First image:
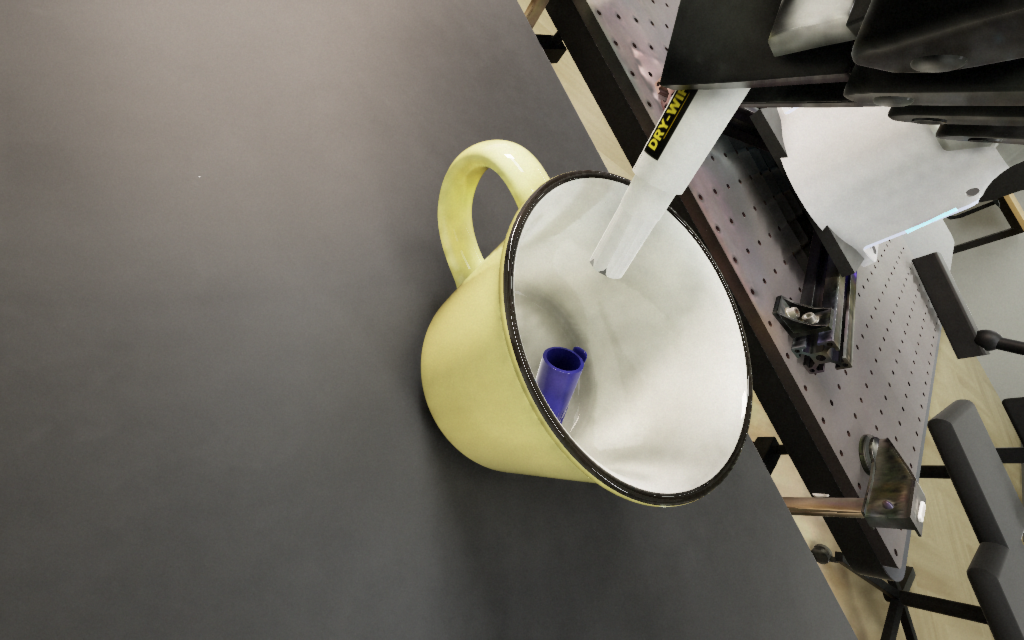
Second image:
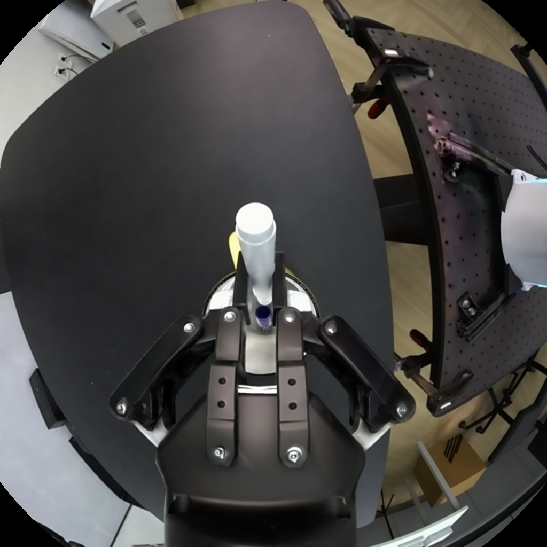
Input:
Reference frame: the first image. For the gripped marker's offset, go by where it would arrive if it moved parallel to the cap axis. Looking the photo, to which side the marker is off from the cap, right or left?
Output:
Right
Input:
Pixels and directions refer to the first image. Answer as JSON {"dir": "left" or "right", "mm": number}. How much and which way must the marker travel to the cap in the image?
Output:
{"dir": "left", "mm": 3.5}
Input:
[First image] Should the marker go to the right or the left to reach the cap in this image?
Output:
The left
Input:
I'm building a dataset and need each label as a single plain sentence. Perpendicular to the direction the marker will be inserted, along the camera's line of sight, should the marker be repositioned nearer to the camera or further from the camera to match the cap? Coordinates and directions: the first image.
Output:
It should be repositioned nearer to the camera.
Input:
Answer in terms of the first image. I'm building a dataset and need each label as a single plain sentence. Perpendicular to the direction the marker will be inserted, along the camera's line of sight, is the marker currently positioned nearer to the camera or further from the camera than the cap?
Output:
It is positioned further from the camera.
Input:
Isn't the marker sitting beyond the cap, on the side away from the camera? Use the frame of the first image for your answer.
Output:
Yes
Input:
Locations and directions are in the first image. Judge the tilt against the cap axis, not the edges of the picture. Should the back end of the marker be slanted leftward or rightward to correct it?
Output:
It should be slanted leftward.
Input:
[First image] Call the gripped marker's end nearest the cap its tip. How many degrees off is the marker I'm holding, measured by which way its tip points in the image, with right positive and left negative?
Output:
-10°
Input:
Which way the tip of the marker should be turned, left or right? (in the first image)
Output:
It should be turned to the right.
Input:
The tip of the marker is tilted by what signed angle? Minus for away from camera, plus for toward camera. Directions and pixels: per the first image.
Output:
-6°
